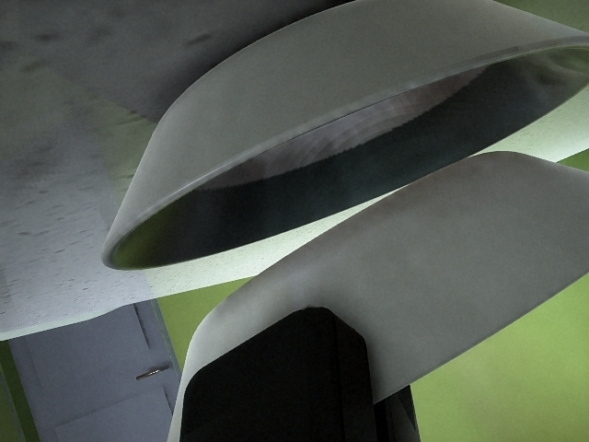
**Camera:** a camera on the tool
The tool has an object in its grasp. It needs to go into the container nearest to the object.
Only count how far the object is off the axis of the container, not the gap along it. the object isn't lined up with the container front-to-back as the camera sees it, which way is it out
forward, toward the camera
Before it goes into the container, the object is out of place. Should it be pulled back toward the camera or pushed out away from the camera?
Pushed out
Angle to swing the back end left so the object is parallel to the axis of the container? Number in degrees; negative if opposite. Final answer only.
9
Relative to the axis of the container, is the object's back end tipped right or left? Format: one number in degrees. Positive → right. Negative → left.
9
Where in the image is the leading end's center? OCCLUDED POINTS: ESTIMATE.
[344, 236]
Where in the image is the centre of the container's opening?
[356, 173]
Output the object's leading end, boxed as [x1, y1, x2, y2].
[192, 143, 495, 320]
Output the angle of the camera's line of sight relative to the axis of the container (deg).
81°
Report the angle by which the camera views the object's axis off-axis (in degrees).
86°
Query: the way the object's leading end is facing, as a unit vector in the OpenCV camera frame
[-0.50, -0.86, 0.13]
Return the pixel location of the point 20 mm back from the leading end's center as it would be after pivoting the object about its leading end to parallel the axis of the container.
[389, 349]
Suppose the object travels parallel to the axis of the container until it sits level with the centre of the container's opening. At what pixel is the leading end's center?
[322, 182]
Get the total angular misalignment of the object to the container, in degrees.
9°
